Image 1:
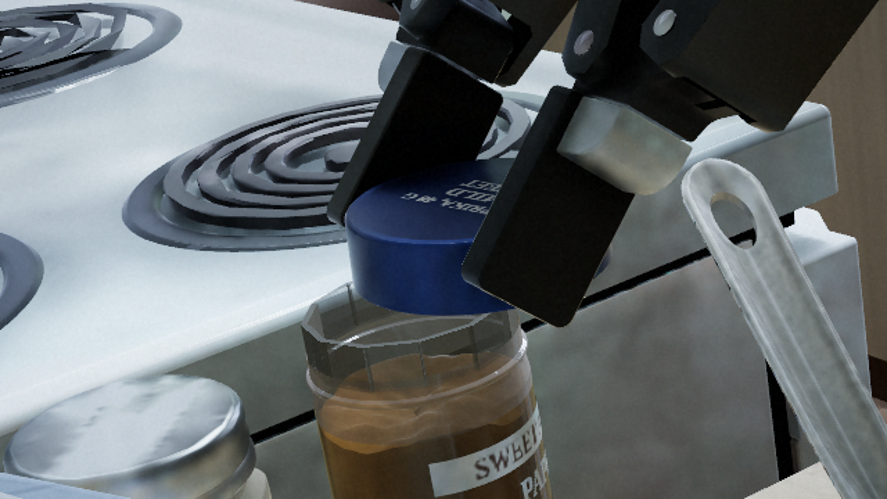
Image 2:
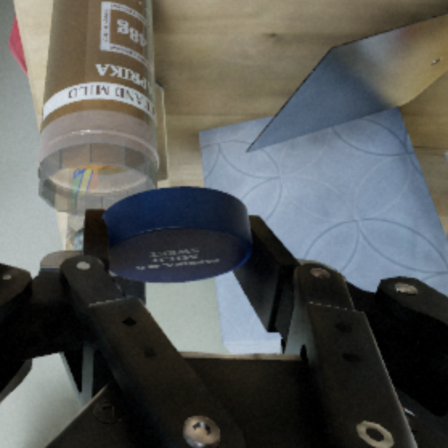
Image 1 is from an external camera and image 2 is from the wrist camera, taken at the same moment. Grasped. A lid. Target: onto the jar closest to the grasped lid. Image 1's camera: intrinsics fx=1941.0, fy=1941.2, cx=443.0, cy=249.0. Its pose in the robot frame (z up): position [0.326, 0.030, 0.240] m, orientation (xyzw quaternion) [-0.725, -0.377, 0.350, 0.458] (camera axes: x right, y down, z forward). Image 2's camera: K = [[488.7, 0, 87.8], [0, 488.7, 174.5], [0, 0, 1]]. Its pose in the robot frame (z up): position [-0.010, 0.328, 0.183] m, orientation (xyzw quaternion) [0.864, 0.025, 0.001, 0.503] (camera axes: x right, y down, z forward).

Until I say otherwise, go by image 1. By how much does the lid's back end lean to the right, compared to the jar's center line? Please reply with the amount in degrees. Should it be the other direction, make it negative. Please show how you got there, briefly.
Leading end at (482, 265)
10 mm back along its center line: (475, 214)
If it were straight, that would be at (473, 214)
The difference has a component of 2.1 px to the right
At about 5.44 px/mm, that's 2.1 / 5.44 = 0.4 mm
Its back end leans asin(0.4 / 10) = 2° that way, so its leading end points to the left
Answer: 2
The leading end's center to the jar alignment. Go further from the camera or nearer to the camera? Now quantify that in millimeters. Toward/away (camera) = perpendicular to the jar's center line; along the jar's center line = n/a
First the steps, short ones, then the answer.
Image 1: leading end at (482, 265), jar at (406, 303)
Image 2: leading end at (172, 222), jar at (97, 193)
Let g be the gap along the axis, d the offset away from image 1's camera, and s the offset to the right in image 1
s ≈ 15.5 mm
In image 1 it looks 4.4 mm out along the axis: 0.93 g + 0.36 d - 0.01 s = 4.4
In image 2 it looks 25.3 mm across the axis (right is positive): -0.88 d + 0.47 s = 25.3
Solving: g = 12.8 mm, d = -20.5 mm
Answer: Further, 20.5 mm
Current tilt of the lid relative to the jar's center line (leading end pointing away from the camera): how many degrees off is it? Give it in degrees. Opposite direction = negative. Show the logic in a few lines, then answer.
If it were straight, the lid would be seen about 70° from end-on
It's seen about 69° from end-on
Its back end leans 70 - 69 = 1° nearer to the camera, so its leading end points further from the camera
Answer: 1
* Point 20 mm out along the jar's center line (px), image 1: (389, 208)
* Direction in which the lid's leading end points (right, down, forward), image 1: [0.12, 0.93, 0.34]
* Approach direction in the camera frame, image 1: [0.16, 0.93, 0.34]
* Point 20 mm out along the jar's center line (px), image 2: (96, 246)
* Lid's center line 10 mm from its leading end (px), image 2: (175, 250)
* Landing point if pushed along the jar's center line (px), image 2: (170, 188)
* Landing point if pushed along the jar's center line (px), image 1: (492, 327)
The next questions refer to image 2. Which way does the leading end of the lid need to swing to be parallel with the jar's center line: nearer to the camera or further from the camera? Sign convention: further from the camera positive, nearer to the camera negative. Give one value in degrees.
-2
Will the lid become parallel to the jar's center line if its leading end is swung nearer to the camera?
Yes
